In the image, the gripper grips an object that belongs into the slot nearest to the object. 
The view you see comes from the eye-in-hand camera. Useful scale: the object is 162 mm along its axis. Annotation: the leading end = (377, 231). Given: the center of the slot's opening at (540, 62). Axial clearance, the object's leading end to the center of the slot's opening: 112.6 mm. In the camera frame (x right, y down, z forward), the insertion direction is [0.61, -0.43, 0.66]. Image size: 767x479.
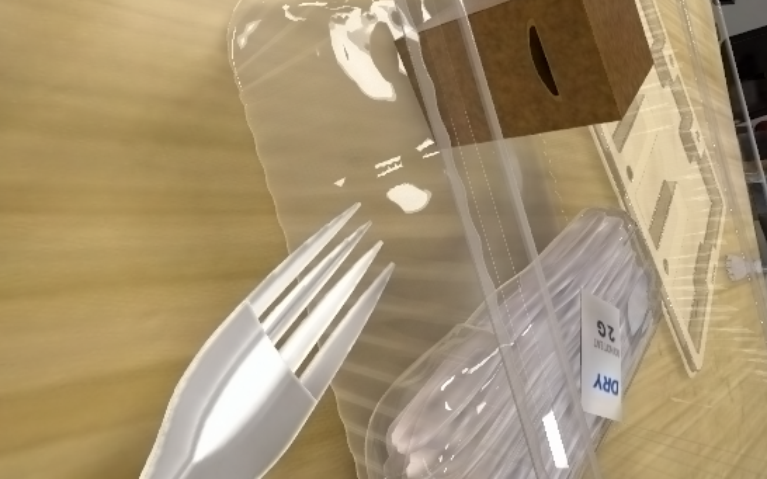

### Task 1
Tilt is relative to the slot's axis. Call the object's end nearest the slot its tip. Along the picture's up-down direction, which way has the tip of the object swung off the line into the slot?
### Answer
Upward
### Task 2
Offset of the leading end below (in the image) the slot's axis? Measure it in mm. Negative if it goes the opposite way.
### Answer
-0.6
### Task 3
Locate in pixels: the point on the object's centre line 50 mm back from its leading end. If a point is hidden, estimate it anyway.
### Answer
(226, 417)
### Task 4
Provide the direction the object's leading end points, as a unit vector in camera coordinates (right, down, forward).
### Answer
[0.59, -0.53, 0.61]
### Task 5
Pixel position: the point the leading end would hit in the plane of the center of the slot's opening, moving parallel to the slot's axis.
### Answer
(541, 61)
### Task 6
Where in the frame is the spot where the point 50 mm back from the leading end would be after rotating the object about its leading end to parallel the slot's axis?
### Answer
(218, 396)
